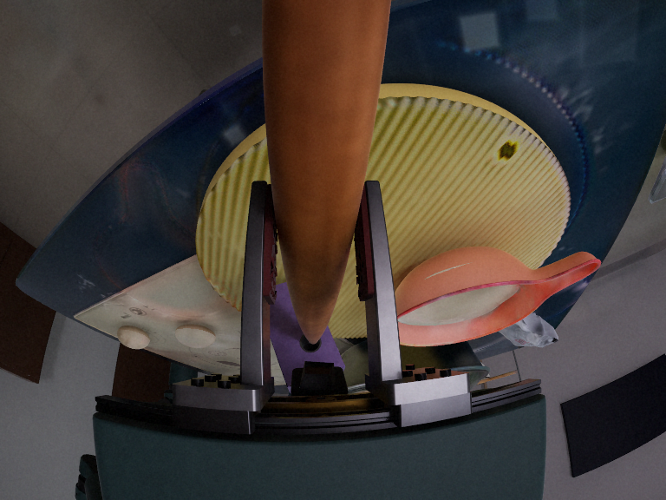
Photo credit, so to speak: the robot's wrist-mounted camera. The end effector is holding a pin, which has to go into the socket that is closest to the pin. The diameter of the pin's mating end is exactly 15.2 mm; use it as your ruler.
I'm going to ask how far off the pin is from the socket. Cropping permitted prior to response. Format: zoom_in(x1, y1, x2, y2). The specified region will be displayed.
zoom_in(240, 280, 340, 380)
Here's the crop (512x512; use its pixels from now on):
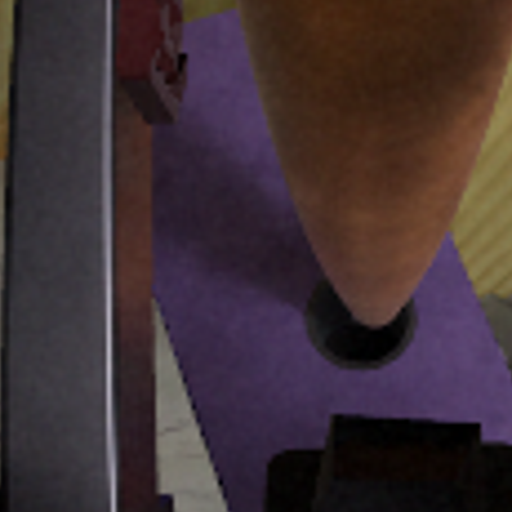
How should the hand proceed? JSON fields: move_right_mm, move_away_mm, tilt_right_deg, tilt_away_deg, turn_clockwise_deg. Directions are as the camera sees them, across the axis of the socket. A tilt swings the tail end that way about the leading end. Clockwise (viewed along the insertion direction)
{"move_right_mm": -2.3, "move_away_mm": 1.0, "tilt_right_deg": 0, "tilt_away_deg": 4, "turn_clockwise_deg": 0}
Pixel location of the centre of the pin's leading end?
(374, 305)
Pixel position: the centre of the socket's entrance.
(360, 317)
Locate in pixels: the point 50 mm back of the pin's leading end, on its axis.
(376, 220)
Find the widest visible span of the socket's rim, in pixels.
95 px
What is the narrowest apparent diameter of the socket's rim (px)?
88 px
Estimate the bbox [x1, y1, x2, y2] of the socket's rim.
[313, 273, 408, 362]
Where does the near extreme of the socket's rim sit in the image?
(361, 362)
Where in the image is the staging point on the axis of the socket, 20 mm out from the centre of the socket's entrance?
(359, 280)
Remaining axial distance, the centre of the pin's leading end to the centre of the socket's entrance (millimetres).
Can't tell exactly at this size: probably 0 to 18 mm. A closer look would help.
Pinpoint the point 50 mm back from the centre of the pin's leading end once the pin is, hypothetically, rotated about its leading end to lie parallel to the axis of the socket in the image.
(373, 195)
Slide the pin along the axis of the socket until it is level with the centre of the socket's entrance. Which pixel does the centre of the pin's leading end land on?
(374, 322)
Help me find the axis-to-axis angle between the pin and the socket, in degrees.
4 degrees
